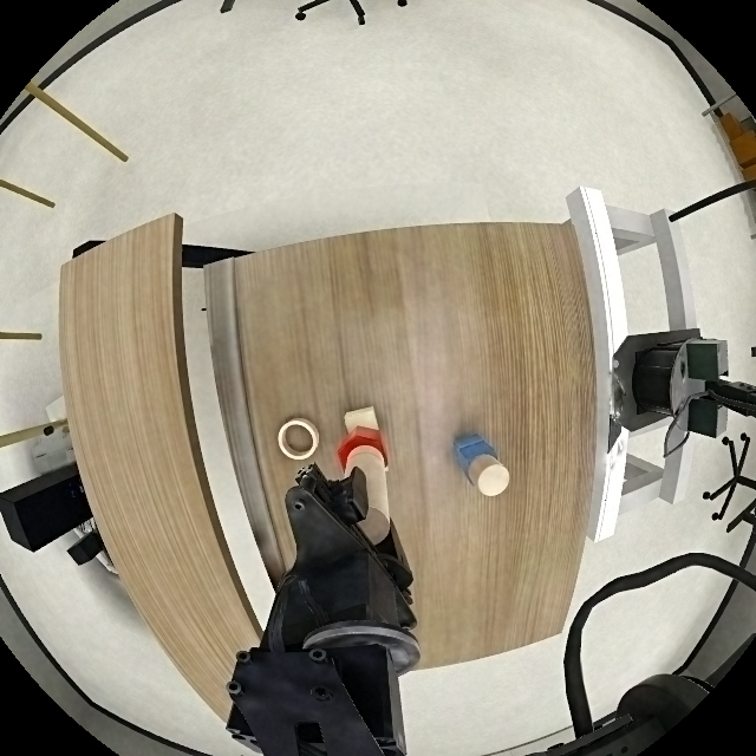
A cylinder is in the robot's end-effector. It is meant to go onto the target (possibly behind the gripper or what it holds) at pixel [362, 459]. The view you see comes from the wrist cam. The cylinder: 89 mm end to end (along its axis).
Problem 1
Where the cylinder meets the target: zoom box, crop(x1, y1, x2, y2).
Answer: crop(280, 420, 430, 570)
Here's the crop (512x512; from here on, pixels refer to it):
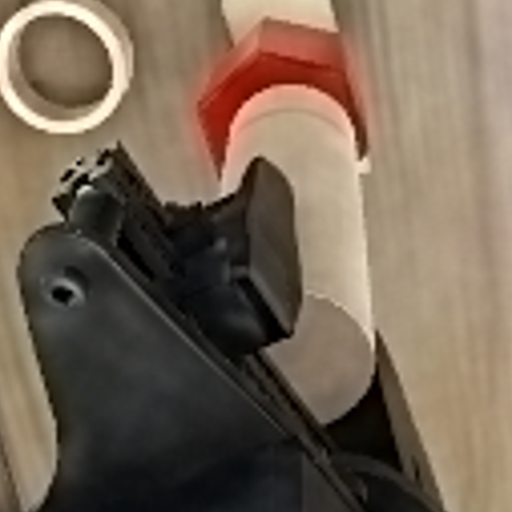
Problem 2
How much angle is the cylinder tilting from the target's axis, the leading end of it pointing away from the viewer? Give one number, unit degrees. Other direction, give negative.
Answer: -4
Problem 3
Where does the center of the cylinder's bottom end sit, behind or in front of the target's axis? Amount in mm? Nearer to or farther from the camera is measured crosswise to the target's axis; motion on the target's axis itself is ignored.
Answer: 0 mm
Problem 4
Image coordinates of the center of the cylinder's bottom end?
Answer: [292, 142]
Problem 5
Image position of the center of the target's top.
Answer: [282, 132]
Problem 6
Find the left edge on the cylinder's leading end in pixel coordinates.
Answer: [229, 137]
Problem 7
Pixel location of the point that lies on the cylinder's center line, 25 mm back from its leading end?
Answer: [290, 189]
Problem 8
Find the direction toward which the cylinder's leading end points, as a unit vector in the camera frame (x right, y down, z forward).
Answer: [-0.01, -0.15, 0.99]
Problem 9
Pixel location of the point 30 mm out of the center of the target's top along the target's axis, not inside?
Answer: [278, 177]
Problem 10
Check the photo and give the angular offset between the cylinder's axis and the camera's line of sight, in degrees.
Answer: 24
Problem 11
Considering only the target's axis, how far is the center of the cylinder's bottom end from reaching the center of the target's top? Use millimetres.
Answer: Unclear from this far: roughly 0 to 21 mm. A closer look would settle it.
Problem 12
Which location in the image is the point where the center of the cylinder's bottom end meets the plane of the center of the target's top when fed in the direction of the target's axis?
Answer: [293, 131]
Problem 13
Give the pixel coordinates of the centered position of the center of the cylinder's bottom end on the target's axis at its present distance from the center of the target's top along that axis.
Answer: [281, 142]
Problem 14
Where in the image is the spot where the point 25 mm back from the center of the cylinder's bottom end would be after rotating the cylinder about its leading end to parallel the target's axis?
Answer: [290, 180]
